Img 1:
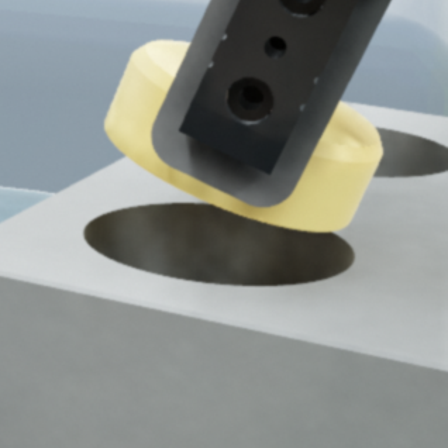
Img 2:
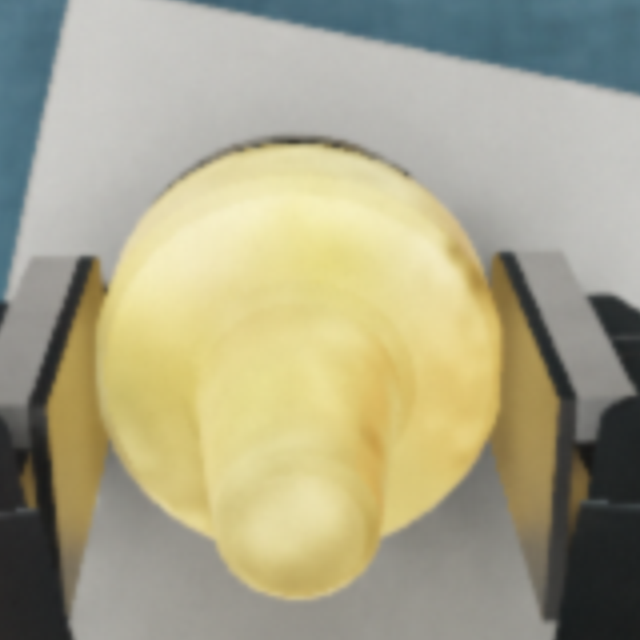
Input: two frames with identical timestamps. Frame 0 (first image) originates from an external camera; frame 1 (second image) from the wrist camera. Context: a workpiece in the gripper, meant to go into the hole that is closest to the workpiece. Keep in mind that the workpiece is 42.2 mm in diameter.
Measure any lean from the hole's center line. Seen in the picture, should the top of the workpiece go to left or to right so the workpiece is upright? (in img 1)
left
